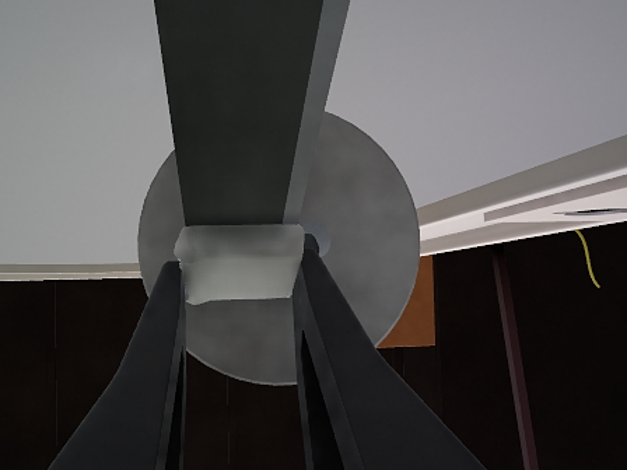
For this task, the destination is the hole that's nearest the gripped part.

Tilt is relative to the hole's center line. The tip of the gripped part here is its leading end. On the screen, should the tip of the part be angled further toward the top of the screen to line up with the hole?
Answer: Yes
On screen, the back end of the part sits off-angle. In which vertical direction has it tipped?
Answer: Up
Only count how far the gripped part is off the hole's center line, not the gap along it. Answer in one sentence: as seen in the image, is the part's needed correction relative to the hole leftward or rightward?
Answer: Its needed correction is rightward.
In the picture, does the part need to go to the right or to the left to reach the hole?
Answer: It needs to go to the right.
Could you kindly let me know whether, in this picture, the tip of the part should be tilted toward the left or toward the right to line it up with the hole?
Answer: The tip should be tilted toward the right.
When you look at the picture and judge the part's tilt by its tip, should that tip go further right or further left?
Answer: The tip should go further right.
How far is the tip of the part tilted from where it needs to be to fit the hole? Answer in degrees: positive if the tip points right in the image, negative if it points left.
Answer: -2°
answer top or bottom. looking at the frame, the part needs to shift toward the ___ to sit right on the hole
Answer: top
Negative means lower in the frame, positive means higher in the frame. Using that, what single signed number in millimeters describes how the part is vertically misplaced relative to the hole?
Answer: -12.1 mm
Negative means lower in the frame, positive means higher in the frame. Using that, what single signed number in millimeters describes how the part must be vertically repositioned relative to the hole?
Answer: +12.1 mm
